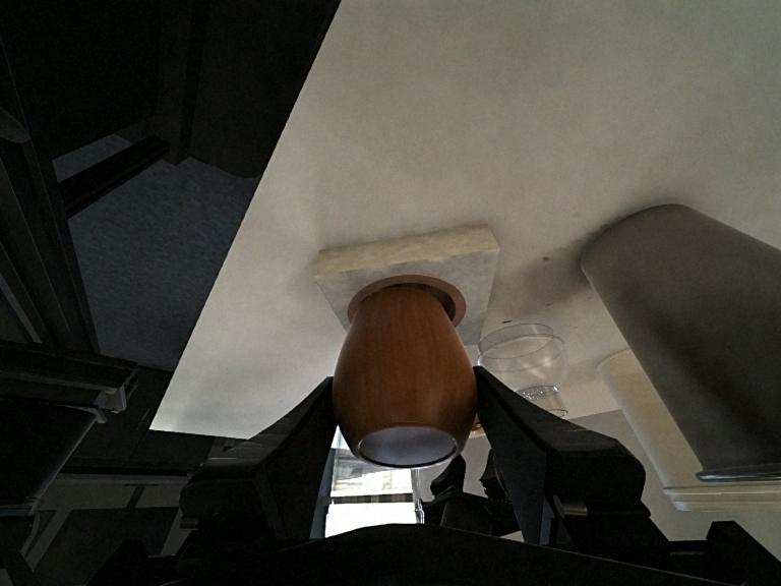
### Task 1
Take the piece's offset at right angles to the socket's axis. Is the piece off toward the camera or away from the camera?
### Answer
toward the camera
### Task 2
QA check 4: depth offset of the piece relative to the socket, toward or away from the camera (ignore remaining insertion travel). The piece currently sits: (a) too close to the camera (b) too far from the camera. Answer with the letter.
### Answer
a
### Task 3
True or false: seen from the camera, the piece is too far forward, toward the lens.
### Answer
True
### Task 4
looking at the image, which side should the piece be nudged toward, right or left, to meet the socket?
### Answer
right
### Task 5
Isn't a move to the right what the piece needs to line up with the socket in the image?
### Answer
Yes
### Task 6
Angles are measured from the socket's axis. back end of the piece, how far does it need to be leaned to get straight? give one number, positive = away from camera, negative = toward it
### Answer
+12.2°
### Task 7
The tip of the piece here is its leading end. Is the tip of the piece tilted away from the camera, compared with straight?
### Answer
Yes
